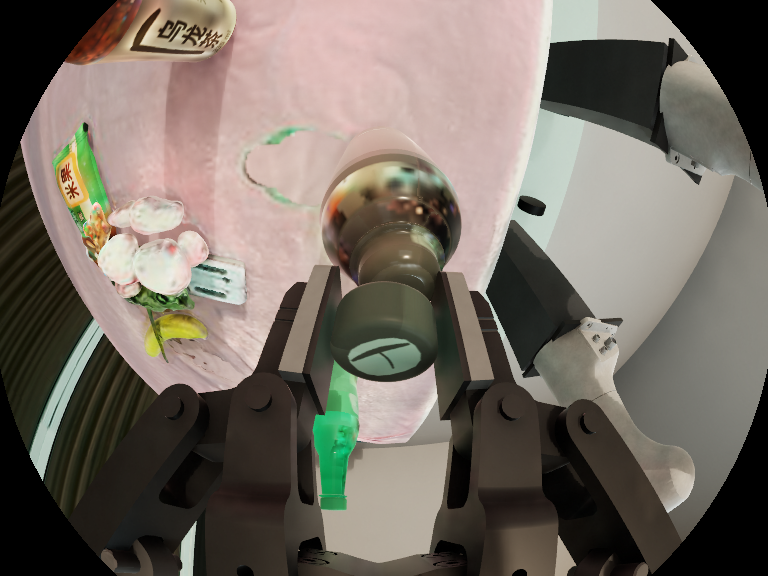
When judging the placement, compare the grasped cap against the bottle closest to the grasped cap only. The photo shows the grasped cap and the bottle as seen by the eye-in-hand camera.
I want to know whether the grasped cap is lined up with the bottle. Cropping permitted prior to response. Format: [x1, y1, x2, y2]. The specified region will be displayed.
[260, 230, 450, 420]
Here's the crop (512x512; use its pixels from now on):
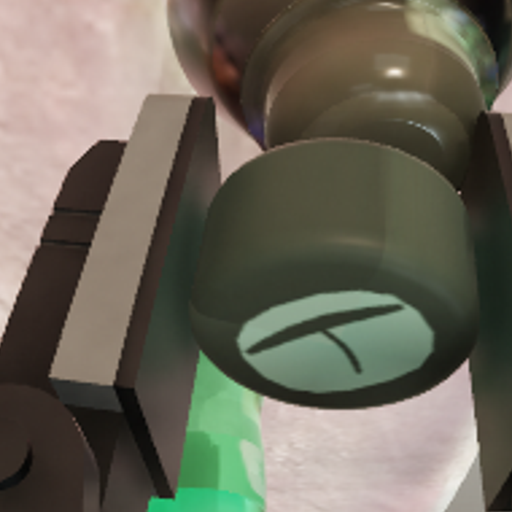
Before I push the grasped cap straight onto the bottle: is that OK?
Not yet. Swing the grasped cap's back end 5.1° to the right, pivoting on its leading end. Move the grasped cap 5.7 mm to the right and 4.7 mm nearer to the camera. Then guide it straight on.
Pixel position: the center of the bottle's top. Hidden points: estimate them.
x=383, y=169
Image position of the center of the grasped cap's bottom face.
x=339, y=232
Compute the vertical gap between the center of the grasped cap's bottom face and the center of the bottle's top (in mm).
4.0
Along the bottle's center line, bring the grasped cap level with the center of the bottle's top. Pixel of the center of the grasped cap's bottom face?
x=337, y=206
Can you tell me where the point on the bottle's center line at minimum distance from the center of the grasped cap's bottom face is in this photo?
x=387, y=194
